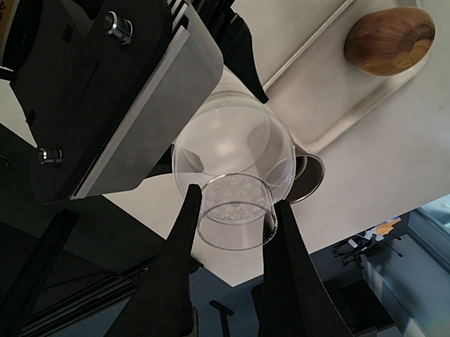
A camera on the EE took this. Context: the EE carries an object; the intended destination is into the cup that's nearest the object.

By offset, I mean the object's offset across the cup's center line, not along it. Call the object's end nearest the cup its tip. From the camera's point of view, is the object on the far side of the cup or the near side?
The near side
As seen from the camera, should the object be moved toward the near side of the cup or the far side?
far
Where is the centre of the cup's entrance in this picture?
[226, 139]
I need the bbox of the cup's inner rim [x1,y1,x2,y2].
[180, 92, 270, 175]
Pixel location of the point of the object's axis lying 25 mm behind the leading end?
[233, 166]
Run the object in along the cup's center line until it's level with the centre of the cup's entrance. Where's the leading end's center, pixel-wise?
[226, 133]
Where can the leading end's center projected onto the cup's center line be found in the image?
[232, 154]
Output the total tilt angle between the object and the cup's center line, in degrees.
10
